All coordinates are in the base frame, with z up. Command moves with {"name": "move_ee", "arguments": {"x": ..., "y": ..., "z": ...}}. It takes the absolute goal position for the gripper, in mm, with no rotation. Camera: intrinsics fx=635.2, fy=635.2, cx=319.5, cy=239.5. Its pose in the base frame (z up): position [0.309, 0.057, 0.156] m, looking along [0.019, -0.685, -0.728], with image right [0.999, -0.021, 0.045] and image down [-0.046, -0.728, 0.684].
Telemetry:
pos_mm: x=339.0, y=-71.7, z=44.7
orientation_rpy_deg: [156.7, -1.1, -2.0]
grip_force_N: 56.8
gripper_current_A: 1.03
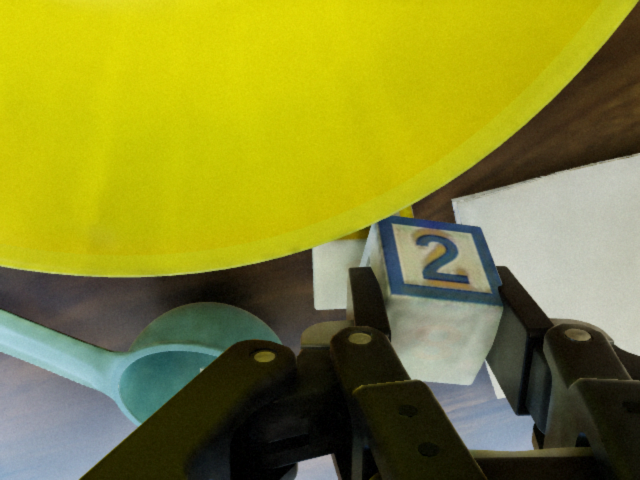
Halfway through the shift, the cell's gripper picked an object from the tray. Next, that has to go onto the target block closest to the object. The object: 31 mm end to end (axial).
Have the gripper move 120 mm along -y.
{"name": "move_ee", "arguments": {"x": 339.0, "y": -191.7, "z": 44.7}}
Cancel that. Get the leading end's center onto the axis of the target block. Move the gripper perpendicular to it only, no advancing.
{"name": "move_ee", "arguments": {"x": 325.5, "y": -79.9, "z": 44.7}}
